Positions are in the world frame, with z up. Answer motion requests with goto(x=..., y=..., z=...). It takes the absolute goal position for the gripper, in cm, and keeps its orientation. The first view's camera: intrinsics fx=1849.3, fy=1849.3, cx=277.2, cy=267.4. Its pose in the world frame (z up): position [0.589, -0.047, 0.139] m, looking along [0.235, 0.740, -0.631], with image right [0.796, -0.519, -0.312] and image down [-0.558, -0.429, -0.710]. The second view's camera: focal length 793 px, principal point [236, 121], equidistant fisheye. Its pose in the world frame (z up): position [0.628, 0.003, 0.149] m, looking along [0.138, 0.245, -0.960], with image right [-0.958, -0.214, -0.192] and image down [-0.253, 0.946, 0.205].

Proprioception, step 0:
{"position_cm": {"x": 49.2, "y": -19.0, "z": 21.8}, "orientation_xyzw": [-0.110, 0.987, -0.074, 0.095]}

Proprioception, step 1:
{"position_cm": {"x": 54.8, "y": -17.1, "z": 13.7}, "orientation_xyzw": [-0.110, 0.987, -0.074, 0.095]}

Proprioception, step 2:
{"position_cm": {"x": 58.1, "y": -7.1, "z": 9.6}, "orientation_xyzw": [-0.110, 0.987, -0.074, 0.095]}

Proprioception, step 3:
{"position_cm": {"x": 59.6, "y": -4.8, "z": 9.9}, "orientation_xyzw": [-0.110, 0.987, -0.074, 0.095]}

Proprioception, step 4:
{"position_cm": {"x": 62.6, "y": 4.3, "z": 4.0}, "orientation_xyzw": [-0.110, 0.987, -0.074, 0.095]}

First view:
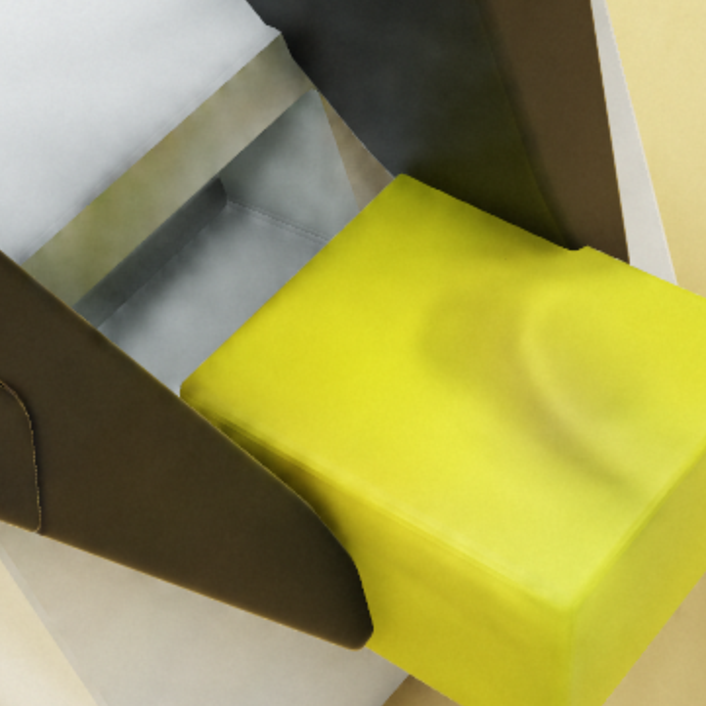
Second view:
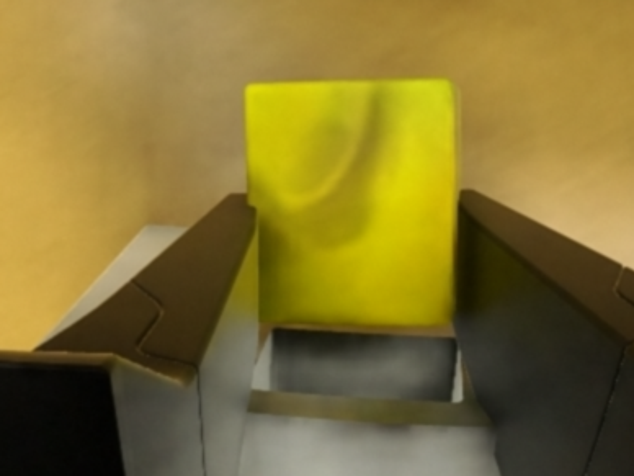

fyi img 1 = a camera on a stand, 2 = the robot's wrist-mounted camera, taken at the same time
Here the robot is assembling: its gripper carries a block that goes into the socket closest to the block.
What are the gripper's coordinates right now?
{"x": 62.6, "y": 4.3, "z": 4.0}

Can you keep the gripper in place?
goto(x=62.6, y=4.3, z=4.0)

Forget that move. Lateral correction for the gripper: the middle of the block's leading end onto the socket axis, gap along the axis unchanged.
goto(x=62.5, y=4.3, z=4.4)

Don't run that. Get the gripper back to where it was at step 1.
goto(x=54.8, y=-17.1, z=13.7)
